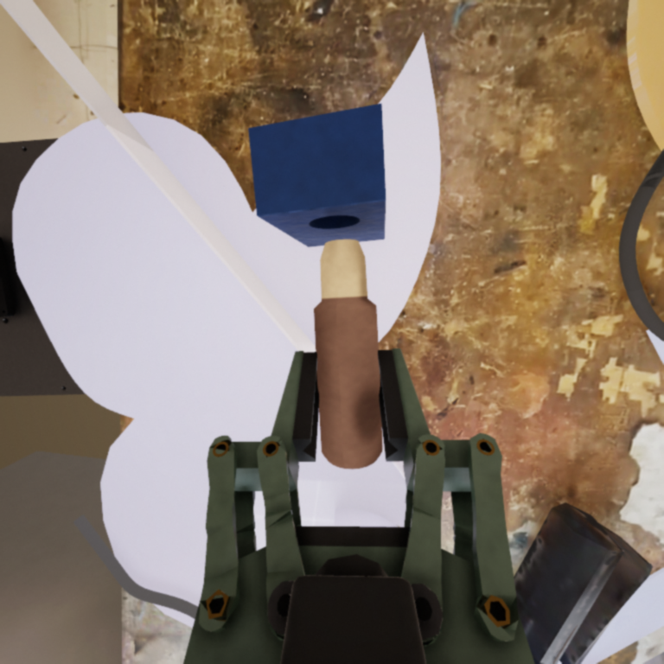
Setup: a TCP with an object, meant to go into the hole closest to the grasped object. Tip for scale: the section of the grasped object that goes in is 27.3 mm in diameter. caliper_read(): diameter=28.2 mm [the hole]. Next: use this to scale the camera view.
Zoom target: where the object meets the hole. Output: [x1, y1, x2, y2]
[190, 90, 520, 420]
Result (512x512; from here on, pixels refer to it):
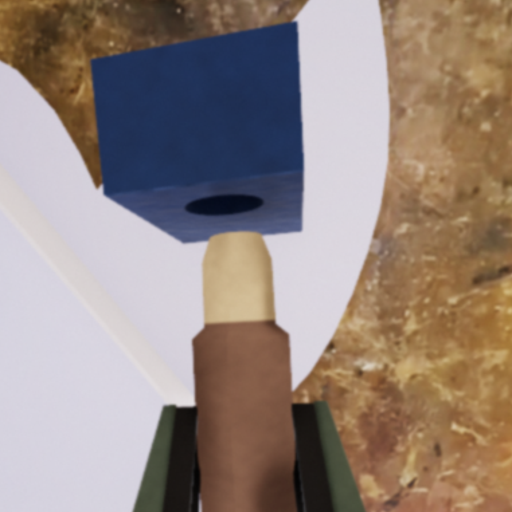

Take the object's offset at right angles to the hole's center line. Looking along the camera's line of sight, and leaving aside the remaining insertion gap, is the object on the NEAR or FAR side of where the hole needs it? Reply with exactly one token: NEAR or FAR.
NEAR

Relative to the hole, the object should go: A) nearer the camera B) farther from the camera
B

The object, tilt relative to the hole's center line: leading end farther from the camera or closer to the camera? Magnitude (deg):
Farther, 1 degree

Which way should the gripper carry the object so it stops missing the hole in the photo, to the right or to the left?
It should carry it to the left.

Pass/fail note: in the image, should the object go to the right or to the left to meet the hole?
To the left

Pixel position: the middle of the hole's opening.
[224, 205]

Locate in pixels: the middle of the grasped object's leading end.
[235, 234]

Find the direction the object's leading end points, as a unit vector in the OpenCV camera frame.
[-0.06, -0.99, -0.10]

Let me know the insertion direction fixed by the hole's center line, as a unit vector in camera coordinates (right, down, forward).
[-0.07, -0.99, -0.12]

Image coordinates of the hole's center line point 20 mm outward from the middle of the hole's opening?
[228, 262]

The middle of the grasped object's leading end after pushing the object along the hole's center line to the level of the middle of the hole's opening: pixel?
[233, 198]

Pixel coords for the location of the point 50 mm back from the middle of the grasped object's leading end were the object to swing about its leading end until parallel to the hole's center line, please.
[244, 379]
